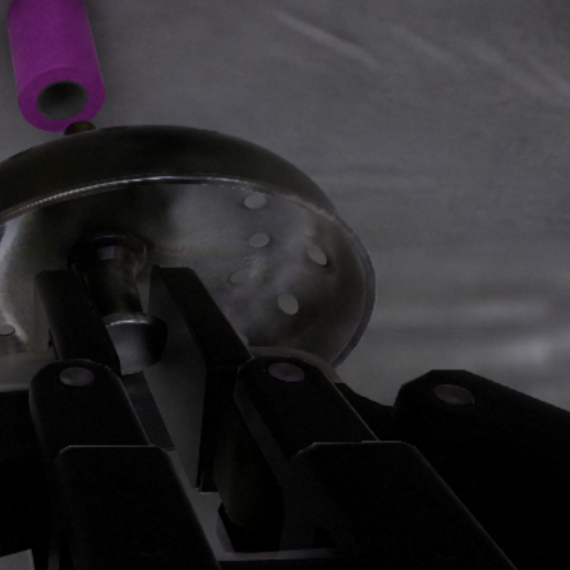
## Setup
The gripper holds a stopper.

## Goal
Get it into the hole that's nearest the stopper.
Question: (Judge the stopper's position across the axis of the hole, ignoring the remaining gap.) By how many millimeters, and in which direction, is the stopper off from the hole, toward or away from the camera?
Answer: 3.5 mm away from the camera
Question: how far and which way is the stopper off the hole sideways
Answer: 2.2 mm right
